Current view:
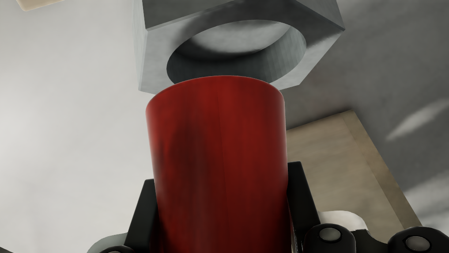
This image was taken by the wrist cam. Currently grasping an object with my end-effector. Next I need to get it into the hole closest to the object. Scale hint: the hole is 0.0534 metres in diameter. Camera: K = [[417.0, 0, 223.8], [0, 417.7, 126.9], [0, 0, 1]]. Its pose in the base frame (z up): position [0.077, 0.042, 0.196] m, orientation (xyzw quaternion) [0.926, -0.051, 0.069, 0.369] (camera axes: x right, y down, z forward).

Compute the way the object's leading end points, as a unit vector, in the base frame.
[0.08, 0.43, -0.90]
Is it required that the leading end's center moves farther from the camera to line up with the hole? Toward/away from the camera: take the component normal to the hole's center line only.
yes
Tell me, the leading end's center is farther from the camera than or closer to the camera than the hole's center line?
closer
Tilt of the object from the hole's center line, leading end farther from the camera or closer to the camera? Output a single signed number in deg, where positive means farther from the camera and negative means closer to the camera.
0.6
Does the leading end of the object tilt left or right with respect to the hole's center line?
right
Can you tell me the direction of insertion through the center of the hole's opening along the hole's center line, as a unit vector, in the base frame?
[0.00, 0.43, -0.90]
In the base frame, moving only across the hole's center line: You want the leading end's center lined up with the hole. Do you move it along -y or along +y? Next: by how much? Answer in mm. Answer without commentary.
6 mm -y
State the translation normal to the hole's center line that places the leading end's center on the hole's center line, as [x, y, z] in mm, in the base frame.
[11.7, -6.5, -3.1]
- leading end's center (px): (214, 106)
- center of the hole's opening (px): (236, 62)
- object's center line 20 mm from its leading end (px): (220, 162)
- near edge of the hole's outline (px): (231, 22)
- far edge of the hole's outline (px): (240, 92)
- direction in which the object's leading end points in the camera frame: [-0.09, -0.93, 0.36]
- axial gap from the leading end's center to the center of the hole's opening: 20 mm
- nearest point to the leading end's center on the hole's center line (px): (246, 110)
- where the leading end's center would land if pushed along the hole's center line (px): (206, 56)
